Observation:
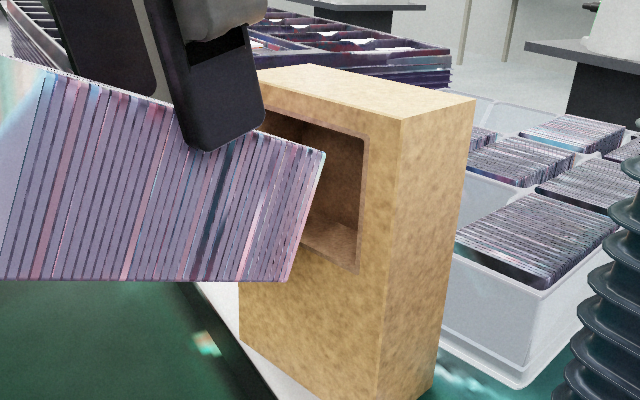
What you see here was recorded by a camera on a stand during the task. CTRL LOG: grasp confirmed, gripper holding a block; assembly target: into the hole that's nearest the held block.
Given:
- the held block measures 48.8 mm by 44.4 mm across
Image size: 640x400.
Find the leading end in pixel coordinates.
(258, 197)
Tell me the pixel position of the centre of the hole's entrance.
(305, 185)
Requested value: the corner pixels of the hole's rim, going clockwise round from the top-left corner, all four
(258, 106), (364, 139), (354, 269), (259, 220)
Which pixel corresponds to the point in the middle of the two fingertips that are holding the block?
(174, 125)
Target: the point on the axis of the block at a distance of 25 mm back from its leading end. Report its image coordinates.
(201, 187)
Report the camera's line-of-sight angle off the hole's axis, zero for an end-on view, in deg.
49.1
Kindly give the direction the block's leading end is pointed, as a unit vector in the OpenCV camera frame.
[0.63, 0.12, 0.77]
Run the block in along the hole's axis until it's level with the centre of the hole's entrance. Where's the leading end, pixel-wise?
(283, 188)
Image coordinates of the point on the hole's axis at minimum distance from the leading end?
(278, 194)
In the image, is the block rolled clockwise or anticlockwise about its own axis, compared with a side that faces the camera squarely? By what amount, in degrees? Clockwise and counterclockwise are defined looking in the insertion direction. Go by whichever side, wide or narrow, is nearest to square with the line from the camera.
10.1° clockwise
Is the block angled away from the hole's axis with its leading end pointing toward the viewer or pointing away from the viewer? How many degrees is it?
11.3° away
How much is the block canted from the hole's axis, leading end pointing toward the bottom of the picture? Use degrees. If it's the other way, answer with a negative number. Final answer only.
+19.8
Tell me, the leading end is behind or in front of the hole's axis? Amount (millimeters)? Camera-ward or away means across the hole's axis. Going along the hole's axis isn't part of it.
12 mm behind
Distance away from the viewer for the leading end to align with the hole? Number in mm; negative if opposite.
-12
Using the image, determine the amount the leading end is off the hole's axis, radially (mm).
12
